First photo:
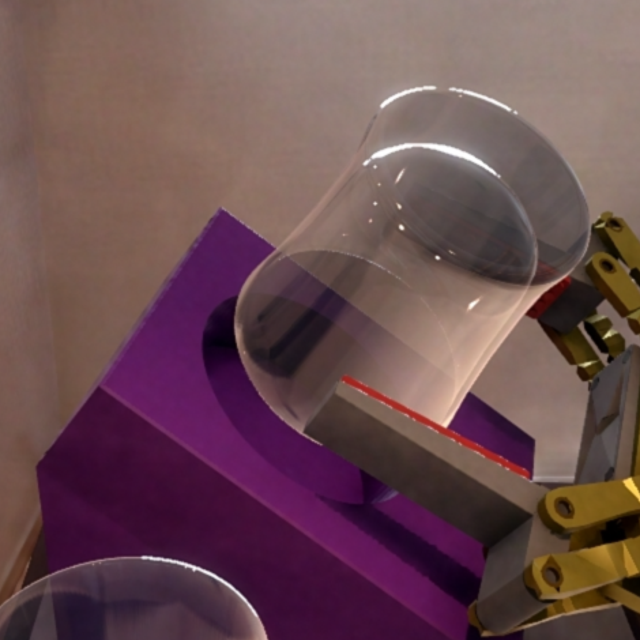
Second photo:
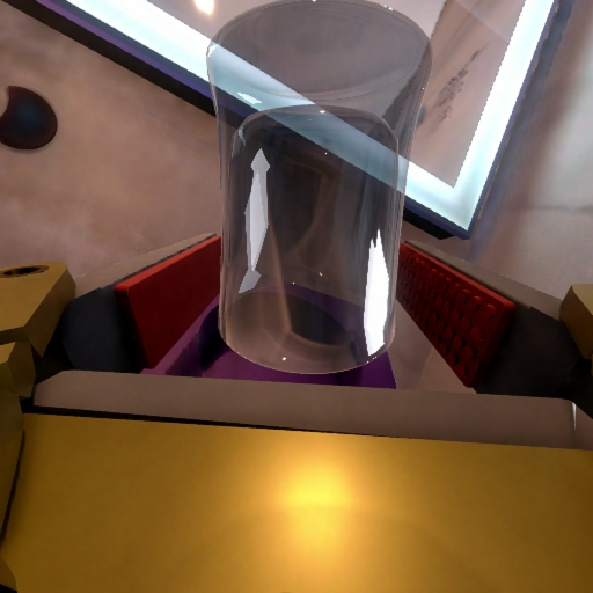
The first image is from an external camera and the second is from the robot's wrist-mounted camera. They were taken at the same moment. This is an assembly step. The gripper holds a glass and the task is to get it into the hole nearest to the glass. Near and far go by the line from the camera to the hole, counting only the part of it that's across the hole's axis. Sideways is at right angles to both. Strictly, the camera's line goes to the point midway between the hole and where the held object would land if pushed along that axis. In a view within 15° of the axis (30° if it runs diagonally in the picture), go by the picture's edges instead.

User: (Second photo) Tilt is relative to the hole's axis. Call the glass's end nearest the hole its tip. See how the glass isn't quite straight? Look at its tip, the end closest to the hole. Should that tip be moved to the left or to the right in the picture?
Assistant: Left
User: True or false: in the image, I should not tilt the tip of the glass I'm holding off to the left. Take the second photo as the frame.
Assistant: False
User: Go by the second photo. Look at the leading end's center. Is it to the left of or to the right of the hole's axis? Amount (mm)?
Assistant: right, 3.9 mm
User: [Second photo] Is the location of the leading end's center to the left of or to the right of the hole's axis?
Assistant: right
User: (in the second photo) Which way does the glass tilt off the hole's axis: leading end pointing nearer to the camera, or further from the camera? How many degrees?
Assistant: nearer, 6°
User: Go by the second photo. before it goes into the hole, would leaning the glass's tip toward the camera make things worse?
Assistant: yes
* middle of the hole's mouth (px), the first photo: (312, 391)
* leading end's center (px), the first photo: (349, 346)
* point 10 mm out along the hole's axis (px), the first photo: (331, 372)
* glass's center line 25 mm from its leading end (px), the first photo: (383, 302)
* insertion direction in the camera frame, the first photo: [-0.54, 0.66, 0.53]
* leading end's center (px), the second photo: (305, 314)
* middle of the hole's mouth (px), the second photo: (285, 341)
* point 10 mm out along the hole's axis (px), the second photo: (291, 326)
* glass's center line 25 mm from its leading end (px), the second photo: (308, 260)
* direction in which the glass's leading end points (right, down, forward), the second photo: [-0.03, 0.90, 0.43]
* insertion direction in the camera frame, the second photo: [-0.29, 0.78, 0.55]
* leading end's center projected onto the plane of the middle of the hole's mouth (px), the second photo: (293, 342)
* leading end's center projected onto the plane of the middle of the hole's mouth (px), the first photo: (314, 383)
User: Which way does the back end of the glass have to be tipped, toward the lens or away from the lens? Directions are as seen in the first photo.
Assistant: Away from the lens
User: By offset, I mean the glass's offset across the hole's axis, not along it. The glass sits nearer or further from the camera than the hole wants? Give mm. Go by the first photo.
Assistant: Further, 3.7 mm.
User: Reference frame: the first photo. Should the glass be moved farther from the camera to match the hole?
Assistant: No
